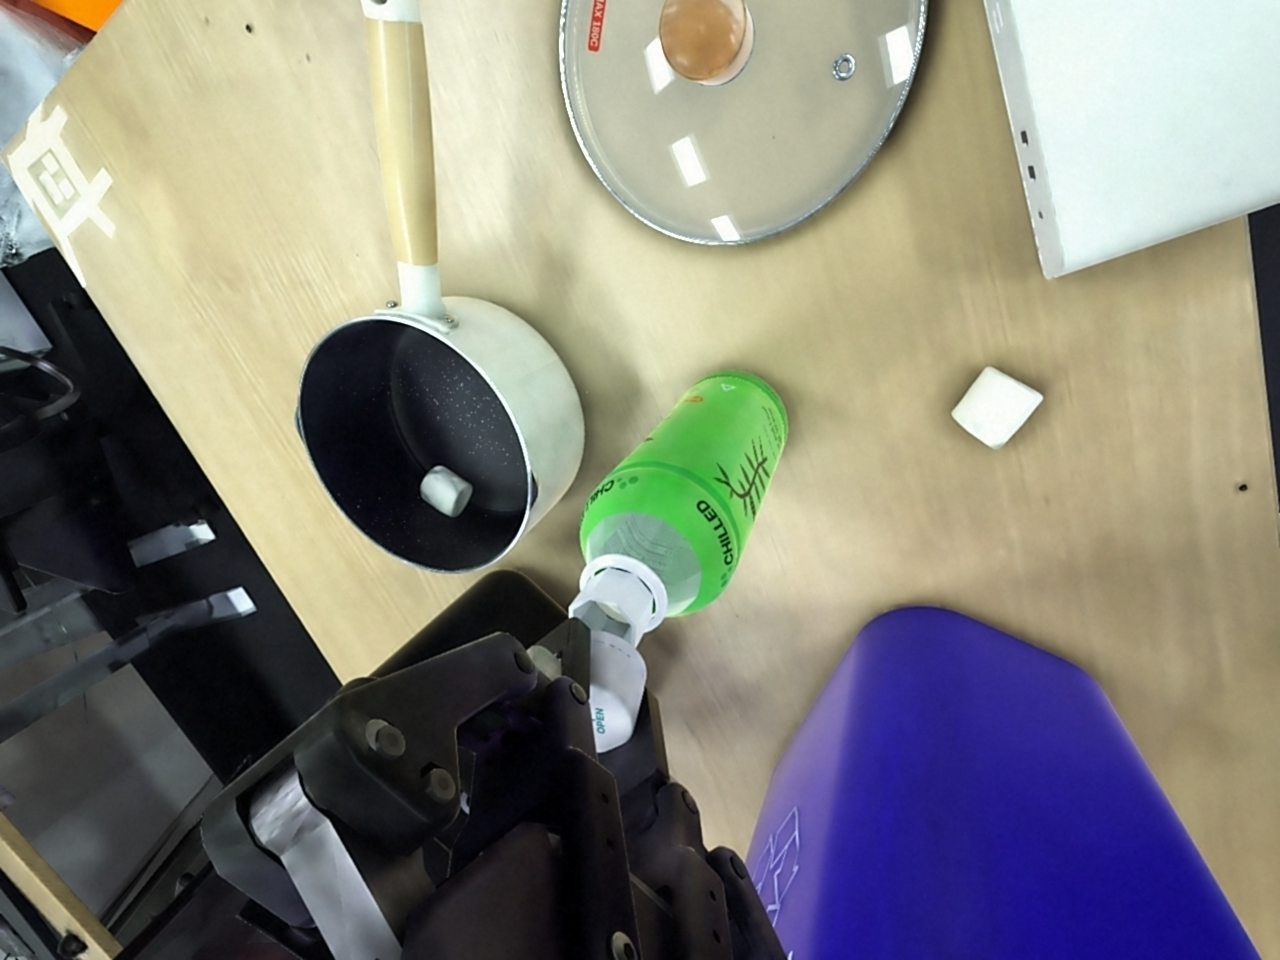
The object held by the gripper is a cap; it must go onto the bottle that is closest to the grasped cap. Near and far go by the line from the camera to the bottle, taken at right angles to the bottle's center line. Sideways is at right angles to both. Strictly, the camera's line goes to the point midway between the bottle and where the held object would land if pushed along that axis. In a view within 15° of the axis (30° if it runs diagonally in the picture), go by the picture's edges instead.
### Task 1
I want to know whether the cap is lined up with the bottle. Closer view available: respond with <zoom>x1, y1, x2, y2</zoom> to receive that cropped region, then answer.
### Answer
<zoom>560, 570, 750, 760</zoom>
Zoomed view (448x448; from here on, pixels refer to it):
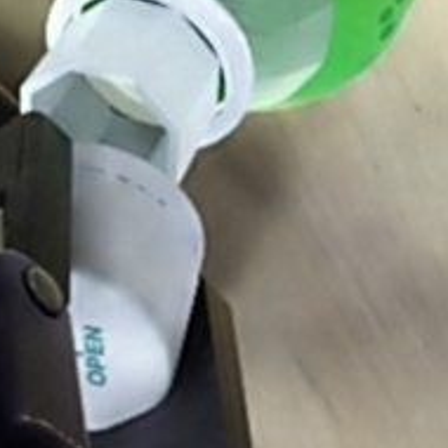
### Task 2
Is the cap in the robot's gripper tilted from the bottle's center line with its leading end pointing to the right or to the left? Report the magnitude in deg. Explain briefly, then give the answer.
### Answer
Leading end at (94, 226)
10 mm back along its center line: (75, 283)
If it were straight, that would be at (63, 278)
The difference has a component of 12.6 px to the right
At about 7.91 px/mm, that's 12.6 / 7.91 = 1.6 mm
Its back end leans asin(1.6 / 10) = 9° that way, so its leading end points to the left
Answer: 9° left
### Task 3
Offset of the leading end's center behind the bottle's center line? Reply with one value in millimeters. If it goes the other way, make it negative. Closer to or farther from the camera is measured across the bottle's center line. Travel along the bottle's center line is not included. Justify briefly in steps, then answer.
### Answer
Leading end at (94, 226), bottle at (97, 137)
Gap along the axis ≈ 8.2 mm
Pushed straight on, it lands at (118, 186)
Its miss has a component of 30.2 px away from the viewer
Scale that way ≈ 5.25 px/mm
Offset = 30.2 / 5.25 = 5.8 mm
Answer: 5.8
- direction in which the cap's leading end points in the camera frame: [0.19, -0.47, 0.86]
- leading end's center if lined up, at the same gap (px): (73, 175)
